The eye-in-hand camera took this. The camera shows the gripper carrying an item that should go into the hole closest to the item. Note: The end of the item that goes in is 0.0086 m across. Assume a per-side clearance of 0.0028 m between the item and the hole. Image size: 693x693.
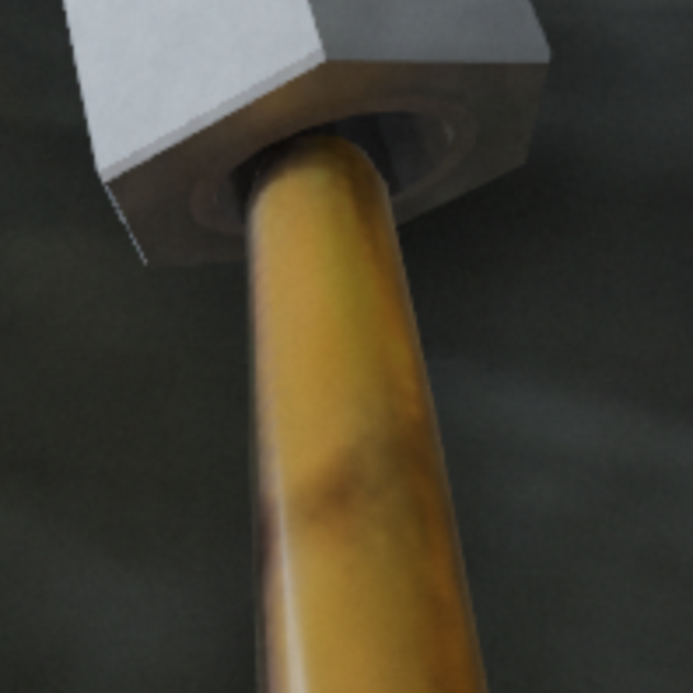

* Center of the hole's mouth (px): (335, 172)
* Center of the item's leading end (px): (314, 173)
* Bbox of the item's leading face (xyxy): [249, 129, 379, 214]
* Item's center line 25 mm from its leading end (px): (367, 650)
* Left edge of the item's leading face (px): (249, 186)
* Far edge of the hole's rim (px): (347, 213)
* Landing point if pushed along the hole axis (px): (308, 152)

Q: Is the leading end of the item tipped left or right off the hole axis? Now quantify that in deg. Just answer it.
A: Right, 7°

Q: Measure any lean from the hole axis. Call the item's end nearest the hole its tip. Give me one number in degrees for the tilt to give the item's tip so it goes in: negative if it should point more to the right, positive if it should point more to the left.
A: +7°

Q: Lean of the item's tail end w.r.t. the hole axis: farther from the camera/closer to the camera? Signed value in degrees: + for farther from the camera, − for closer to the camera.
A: -19

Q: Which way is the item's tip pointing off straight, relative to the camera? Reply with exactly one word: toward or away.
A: away

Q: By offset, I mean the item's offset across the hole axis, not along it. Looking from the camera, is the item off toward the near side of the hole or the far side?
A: Near side

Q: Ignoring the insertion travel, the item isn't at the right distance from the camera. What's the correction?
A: Move it farther from the camera.

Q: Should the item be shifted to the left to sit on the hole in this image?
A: No

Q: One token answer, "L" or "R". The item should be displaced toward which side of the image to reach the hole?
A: R
